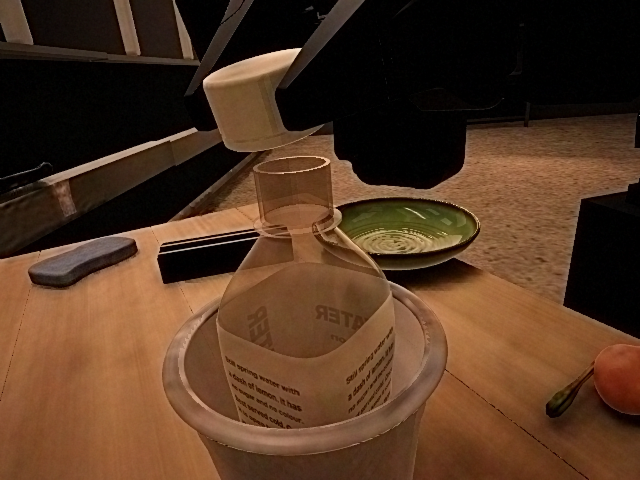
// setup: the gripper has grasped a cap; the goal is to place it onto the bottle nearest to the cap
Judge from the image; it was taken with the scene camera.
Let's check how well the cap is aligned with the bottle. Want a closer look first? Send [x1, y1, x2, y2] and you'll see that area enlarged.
[210, 60, 370, 220]
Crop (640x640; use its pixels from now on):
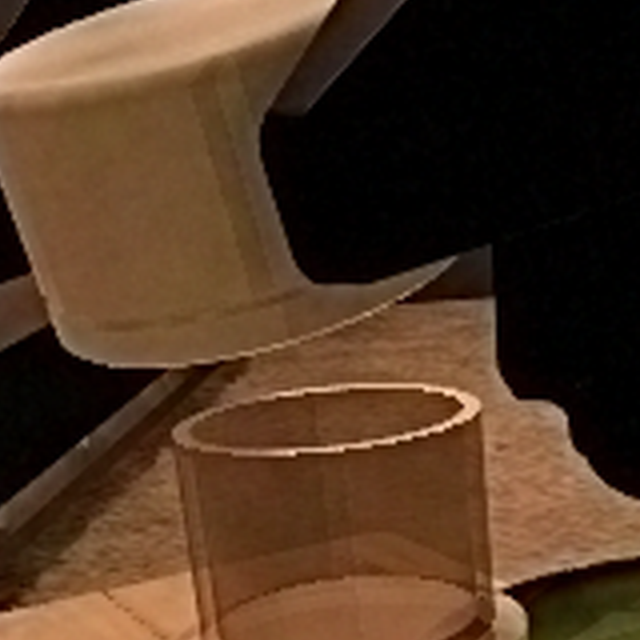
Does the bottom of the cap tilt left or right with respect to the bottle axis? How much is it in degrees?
9.7° right
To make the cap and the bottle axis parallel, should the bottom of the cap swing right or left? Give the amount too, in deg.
9.7° left
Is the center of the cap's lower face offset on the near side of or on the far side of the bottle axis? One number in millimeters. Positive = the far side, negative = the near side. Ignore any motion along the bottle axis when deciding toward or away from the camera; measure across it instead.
-3.0
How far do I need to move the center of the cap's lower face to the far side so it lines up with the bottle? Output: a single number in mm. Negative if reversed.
3.0
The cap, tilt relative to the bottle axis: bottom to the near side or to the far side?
far side
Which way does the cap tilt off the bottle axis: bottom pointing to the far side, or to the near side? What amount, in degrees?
10.6° to the far side
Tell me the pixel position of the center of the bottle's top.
[326, 416]
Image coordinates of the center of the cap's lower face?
[266, 278]
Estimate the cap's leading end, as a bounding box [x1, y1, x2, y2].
[60, 199, 474, 371]
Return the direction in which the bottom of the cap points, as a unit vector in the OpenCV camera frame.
[0.23, 0.81, 0.54]
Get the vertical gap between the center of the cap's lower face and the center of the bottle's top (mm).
11.5
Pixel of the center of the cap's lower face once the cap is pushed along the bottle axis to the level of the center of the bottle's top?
[283, 428]
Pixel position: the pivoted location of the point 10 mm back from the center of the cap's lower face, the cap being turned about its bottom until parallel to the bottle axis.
[250, 138]
